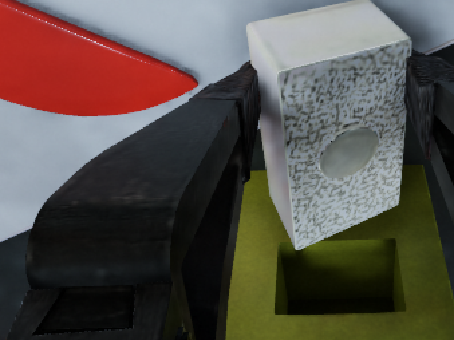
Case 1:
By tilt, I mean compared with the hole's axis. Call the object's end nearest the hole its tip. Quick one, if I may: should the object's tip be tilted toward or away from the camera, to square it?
Toward
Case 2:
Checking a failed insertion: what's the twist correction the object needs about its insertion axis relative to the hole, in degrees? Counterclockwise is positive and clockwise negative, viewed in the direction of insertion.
-25°
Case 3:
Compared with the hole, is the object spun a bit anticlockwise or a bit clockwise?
anticlockwise
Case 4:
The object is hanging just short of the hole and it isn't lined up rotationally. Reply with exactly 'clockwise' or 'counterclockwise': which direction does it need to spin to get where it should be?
clockwise
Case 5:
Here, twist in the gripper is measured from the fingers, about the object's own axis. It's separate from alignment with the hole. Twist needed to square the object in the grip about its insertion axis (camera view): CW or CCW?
CW
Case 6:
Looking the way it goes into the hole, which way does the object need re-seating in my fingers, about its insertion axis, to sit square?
Clockwise
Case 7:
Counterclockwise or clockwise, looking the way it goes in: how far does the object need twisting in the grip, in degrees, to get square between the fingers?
clockwise, 22 degrees
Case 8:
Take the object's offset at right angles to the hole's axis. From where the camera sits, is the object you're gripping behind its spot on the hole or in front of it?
Behind
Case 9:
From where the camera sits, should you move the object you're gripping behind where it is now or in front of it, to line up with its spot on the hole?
In front
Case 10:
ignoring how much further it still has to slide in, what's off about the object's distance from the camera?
it's too far
